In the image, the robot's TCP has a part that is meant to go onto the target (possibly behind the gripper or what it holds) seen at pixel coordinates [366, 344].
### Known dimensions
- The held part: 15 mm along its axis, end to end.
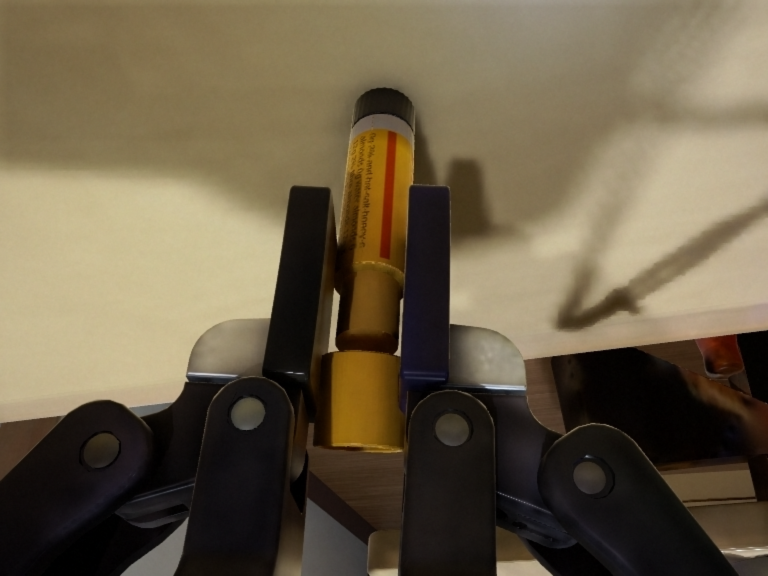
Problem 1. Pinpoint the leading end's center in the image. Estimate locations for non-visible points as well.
[363, 358]

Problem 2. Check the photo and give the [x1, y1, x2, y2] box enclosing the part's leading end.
[319, 349, 407, 366]

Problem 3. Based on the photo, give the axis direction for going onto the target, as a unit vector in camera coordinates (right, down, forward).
[0.05, -0.81, 0.58]

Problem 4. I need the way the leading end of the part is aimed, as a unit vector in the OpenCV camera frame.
[0.04, -0.96, 0.29]

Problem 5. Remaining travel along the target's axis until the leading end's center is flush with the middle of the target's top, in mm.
4.9 mm

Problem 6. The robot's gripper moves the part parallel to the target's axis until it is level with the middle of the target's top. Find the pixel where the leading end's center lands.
[365, 334]

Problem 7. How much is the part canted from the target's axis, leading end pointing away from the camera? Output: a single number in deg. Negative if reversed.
-19

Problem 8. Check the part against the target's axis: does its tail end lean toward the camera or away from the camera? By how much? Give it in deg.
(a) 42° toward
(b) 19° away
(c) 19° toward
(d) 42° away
b

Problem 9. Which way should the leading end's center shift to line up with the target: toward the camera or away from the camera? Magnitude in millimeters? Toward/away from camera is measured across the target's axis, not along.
away, 3.5 mm

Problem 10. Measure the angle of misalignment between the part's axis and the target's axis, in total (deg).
19°
